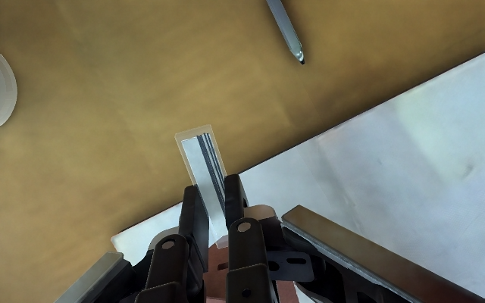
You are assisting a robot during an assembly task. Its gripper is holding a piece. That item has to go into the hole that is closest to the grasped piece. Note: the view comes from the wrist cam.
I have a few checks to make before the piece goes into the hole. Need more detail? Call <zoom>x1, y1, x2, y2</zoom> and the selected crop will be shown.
<zoom>160, 133, 330, 303</zoom>
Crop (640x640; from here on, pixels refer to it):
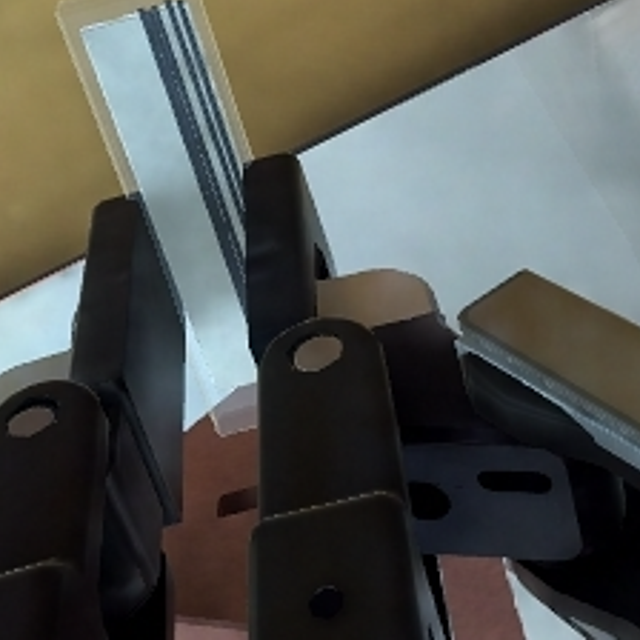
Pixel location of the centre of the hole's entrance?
(282, 489)
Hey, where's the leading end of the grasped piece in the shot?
(274, 414)
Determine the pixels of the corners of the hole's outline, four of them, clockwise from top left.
(219, 495), (347, 459), (348, 482), (215, 519)
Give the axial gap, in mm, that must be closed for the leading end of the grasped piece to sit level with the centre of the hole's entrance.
6.8 mm
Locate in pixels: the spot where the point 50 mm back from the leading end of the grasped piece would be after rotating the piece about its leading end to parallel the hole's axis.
(164, 79)
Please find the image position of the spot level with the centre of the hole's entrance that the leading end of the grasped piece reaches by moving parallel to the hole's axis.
(288, 457)
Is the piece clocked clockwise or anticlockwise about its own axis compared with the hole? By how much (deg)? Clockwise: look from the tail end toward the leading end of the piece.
anticlockwise, 1.4°
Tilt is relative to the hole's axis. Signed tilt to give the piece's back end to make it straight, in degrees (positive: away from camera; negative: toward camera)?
+16.1°
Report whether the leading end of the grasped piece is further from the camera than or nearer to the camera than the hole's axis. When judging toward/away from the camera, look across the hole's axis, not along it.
further
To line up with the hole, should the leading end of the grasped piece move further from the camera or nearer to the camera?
nearer
